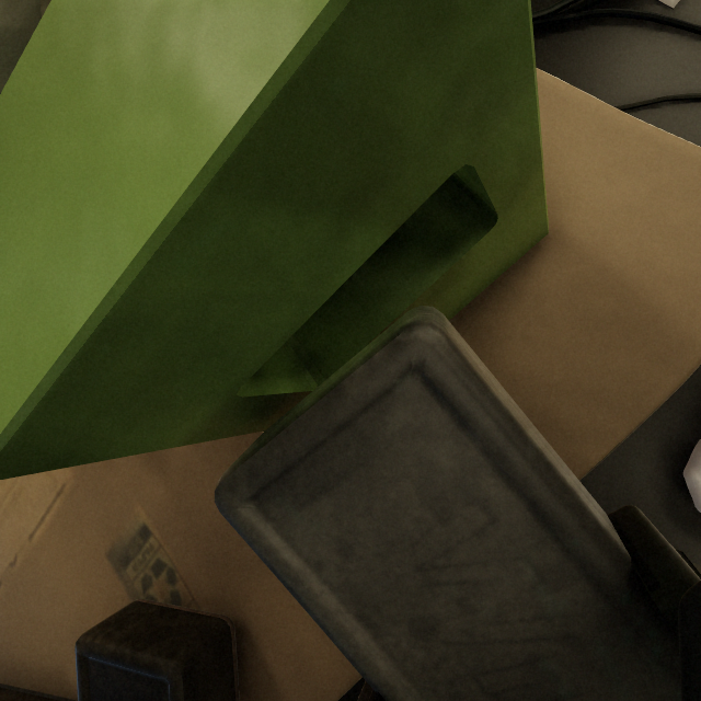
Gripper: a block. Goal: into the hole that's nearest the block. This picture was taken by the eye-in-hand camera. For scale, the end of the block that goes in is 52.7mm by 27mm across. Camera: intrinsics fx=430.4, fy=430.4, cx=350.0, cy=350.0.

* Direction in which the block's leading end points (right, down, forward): [-0.64, -0.77, -0.05]
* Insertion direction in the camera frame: [-0.57, -0.76, 0.32]
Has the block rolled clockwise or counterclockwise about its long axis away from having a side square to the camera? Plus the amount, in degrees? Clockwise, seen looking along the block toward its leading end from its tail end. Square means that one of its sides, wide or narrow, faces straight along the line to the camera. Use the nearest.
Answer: 21 deg counterclockwise
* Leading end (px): [320, 384]
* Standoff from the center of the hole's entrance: 5.6 mm
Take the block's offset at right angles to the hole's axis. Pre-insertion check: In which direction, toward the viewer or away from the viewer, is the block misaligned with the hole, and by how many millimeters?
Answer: Away from the viewer, 2.7 mm
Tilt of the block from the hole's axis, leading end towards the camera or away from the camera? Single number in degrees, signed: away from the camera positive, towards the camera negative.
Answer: -22
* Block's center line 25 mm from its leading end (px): [402, 481]
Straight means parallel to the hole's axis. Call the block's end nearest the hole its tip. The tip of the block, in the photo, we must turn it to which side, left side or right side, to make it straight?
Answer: right
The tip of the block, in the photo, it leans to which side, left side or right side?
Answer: left
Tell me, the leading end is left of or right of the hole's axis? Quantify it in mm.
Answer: 17.4 mm left
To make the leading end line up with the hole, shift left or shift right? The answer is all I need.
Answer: Right
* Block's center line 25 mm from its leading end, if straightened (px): [398, 496]
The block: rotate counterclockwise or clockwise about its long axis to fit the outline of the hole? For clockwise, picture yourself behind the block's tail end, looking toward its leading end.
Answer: Counterclockwise
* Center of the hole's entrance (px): [373, 304]
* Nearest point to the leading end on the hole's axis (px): [391, 325]
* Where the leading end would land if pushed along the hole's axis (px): [305, 362]
